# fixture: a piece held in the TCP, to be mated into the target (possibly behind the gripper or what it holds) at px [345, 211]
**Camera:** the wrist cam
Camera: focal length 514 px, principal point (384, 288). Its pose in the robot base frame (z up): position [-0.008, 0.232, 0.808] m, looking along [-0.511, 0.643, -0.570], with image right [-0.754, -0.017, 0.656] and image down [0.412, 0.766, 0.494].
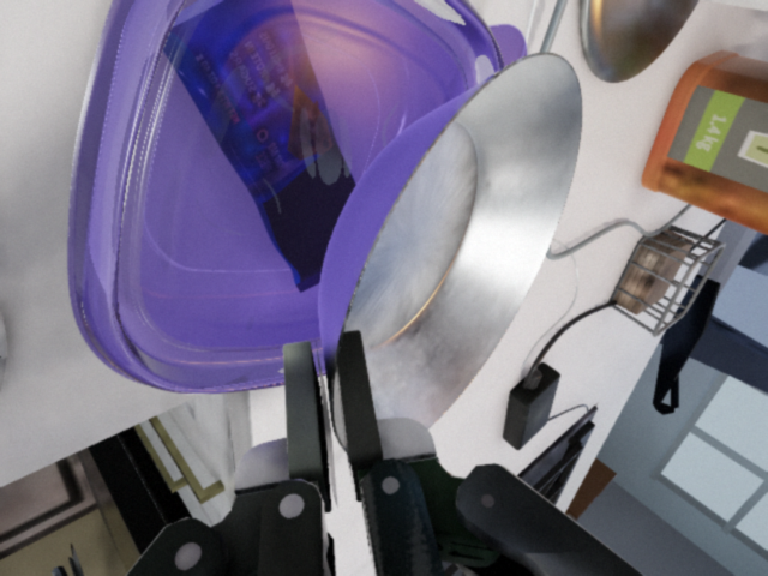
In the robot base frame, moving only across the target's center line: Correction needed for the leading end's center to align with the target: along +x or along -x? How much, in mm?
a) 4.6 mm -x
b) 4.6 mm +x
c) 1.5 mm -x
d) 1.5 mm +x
b

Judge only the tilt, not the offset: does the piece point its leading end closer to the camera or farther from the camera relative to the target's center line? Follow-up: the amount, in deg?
closer, 8 degrees

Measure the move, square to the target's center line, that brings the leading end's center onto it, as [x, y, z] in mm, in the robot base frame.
[4.6, -0.6, 0.0]

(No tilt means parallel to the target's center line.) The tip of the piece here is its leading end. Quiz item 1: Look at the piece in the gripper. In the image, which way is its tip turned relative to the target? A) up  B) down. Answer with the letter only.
B

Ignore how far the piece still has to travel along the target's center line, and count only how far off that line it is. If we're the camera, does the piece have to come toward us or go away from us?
toward us

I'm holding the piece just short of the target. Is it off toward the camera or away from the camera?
It's off away from the camera.

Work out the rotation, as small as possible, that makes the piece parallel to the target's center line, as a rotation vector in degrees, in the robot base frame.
[1, 9, 0]

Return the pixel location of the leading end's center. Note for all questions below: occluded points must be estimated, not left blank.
(407, 242)

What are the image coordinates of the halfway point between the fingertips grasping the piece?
(328, 361)

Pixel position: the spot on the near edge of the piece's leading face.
(344, 197)

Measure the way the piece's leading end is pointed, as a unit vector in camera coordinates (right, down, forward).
[-0.77, -0.44, 0.46]
